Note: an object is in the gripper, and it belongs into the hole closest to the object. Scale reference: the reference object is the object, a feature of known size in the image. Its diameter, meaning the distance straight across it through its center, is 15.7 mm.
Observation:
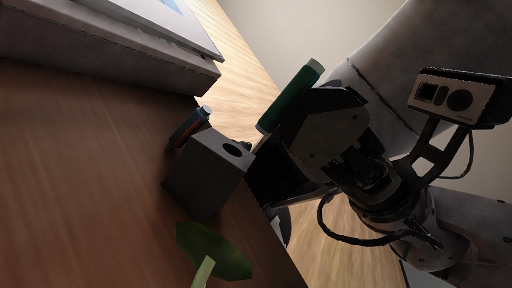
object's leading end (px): (261, 131)
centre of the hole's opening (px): (232, 149)
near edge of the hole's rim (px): (229, 153)
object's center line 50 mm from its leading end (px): (302, 82)
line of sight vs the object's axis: 79 deg
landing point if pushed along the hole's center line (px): (245, 156)
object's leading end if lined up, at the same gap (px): (248, 124)

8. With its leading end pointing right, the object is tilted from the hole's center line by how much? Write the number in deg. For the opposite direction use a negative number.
-8

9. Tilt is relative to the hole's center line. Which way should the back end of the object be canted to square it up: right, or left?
It should be canted left.

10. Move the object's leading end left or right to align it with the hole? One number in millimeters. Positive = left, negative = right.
+12.5

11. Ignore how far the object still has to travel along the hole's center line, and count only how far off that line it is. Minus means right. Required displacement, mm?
12.5 mm

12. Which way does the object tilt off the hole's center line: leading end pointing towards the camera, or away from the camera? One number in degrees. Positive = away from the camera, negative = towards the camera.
-3
